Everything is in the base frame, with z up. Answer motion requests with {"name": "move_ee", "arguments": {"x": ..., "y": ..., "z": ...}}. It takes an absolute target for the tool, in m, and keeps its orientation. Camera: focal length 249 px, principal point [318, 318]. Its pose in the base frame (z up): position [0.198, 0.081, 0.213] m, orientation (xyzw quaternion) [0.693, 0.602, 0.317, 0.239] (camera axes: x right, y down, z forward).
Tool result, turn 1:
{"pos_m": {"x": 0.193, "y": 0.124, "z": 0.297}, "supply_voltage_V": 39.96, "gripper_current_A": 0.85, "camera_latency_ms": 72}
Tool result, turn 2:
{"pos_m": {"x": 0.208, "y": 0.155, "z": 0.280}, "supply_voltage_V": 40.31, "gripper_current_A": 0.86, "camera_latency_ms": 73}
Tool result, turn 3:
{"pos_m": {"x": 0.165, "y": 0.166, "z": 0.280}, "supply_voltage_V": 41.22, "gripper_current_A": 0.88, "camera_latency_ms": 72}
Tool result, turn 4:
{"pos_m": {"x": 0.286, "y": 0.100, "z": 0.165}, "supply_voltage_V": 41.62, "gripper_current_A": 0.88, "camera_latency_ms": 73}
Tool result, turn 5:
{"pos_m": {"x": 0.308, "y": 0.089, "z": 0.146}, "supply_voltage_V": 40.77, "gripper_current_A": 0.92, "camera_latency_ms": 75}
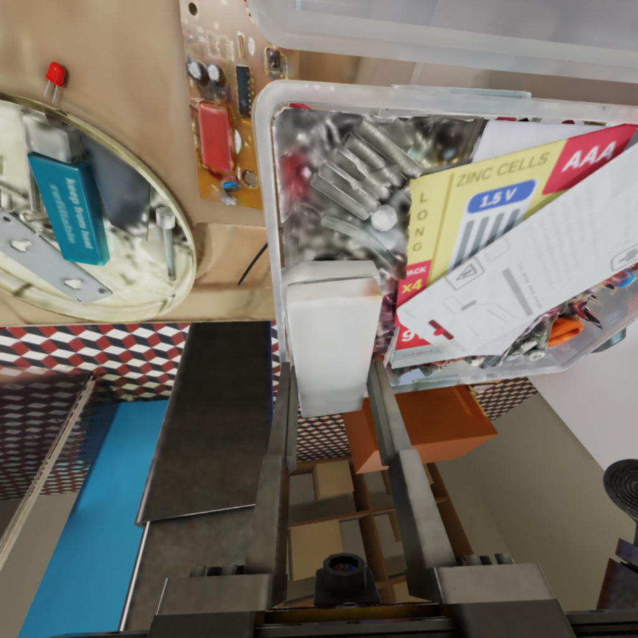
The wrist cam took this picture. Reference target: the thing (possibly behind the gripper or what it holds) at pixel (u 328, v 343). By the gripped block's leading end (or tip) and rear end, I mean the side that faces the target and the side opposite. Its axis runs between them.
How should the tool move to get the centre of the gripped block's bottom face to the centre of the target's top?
{"name": "move_ee", "arguments": {"x": 0.308, "y": 0.089, "z": 0.140}}
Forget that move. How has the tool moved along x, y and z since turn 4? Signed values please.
{"x": 0.022, "y": -0.011, "z": -0.019}
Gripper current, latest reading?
0.92 A
